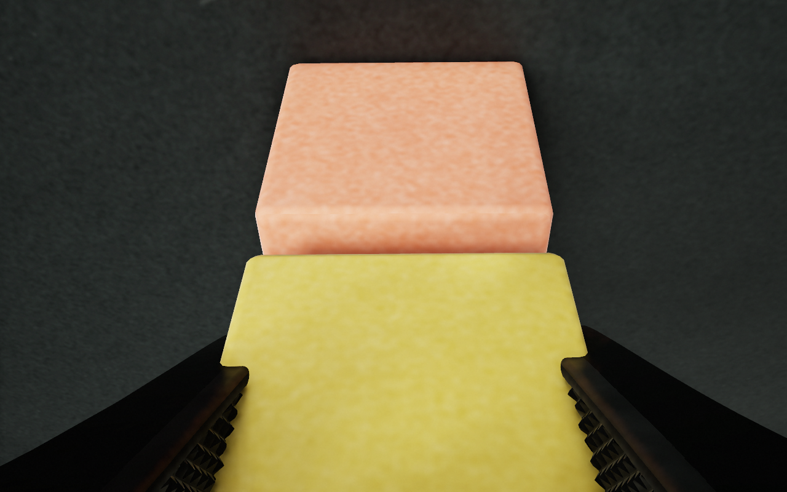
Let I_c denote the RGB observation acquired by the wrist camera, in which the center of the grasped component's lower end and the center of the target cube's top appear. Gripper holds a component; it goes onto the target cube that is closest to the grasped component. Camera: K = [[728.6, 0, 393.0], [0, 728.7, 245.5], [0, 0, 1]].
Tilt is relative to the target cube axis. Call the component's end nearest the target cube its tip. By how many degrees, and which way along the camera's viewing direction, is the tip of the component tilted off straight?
4° away from the camera
